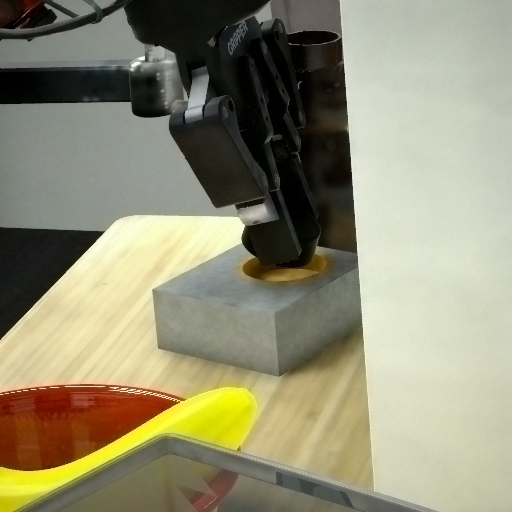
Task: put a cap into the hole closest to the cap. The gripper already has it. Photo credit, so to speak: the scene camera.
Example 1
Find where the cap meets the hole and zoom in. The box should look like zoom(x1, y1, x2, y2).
zoom(210, 180, 390, 360)
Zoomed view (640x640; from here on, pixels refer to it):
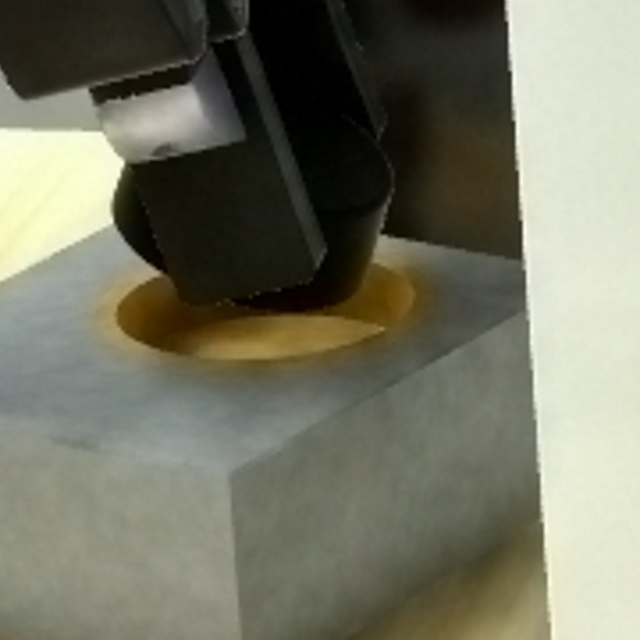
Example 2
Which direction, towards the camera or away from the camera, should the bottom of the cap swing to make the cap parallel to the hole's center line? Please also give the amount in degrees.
Towards, 10.6 degrees
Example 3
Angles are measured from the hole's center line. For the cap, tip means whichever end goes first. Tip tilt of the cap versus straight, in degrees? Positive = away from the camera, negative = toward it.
+10.6°
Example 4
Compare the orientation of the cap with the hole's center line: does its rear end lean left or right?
Right
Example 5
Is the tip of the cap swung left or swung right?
It's swung left.
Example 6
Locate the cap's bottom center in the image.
(238, 239)
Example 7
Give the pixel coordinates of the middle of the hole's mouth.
(264, 304)
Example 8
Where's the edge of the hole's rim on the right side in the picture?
(414, 293)
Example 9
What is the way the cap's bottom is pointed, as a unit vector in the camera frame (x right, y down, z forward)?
[-0.26, 0.83, 0.49]
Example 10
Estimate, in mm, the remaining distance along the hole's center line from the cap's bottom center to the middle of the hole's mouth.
10.5 mm
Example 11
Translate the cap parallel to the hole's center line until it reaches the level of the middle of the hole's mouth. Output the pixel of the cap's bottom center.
(243, 306)
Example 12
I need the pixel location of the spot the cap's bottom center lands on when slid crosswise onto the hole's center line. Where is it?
(259, 237)
